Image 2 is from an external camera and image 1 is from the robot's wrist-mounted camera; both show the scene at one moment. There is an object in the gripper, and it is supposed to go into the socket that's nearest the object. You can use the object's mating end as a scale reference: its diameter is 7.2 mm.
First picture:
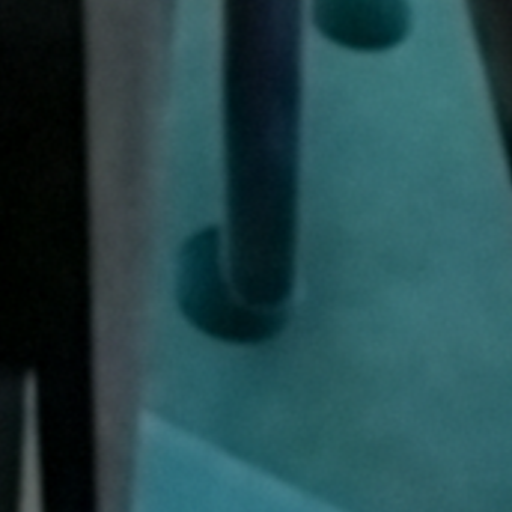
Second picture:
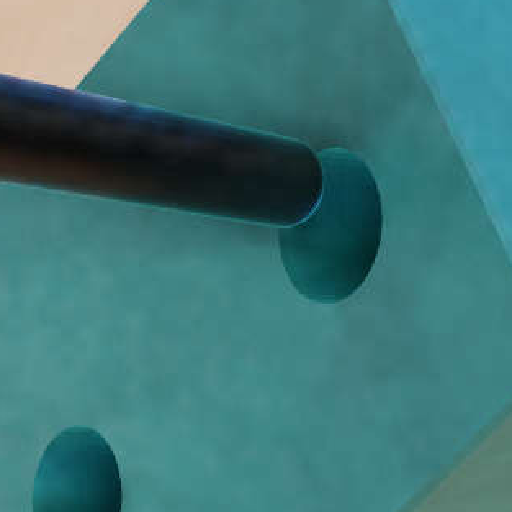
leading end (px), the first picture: (260, 283)
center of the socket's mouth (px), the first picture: (235, 280)
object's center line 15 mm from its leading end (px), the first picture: (262, 136)
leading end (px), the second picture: (303, 186)
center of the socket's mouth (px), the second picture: (329, 225)
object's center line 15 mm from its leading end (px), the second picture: (148, 156)
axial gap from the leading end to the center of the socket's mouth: 2.0 mm
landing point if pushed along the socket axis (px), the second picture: (324, 188)
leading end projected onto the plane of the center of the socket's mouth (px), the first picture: (260, 303)
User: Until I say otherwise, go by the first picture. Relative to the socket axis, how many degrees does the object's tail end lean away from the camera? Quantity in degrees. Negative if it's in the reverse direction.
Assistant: -4
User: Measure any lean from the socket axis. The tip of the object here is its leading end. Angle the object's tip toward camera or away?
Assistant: toward
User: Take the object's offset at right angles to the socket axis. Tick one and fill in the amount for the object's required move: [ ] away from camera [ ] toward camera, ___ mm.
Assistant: Away from camera, 1.9 mm
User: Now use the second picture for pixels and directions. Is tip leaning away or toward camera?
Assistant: away
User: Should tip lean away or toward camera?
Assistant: toward
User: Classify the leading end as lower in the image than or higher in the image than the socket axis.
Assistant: higher
